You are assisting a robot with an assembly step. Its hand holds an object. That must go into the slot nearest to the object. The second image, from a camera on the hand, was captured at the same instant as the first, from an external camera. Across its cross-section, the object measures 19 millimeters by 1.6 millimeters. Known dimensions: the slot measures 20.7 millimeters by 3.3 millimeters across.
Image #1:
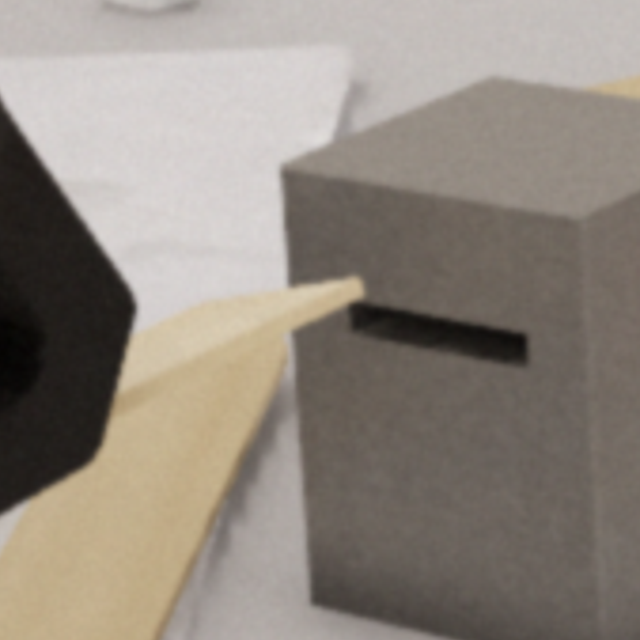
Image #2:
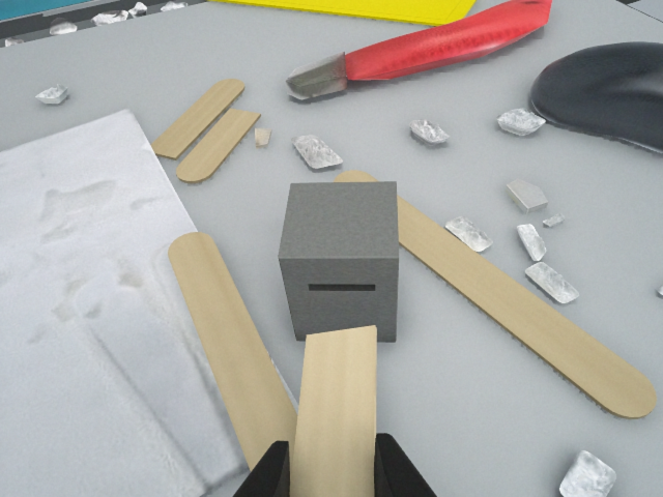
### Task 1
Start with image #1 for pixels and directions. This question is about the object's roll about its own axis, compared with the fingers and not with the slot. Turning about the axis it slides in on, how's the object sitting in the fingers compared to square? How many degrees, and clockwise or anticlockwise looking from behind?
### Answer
20.0 degrees anticlockwise
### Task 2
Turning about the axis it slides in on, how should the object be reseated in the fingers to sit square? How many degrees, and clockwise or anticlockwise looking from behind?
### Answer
20.0 degrees clockwise
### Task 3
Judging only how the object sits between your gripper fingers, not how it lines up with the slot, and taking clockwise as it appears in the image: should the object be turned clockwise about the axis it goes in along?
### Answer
Yes
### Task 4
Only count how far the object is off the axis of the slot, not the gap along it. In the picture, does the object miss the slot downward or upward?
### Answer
It misses upward in the picture.
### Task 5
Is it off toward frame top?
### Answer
Yes
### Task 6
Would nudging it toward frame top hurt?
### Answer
Yes
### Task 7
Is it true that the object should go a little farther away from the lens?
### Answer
Yes
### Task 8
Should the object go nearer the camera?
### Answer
No
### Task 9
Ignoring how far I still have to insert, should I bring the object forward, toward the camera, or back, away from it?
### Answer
I should bring it back.
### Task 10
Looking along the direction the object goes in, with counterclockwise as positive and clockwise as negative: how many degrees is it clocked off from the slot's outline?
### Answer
15.7°
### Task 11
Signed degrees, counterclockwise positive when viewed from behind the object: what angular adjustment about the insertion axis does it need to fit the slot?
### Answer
-15.7
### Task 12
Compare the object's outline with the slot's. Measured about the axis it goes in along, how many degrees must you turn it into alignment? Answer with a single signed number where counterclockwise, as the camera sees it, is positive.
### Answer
-15.7 degrees
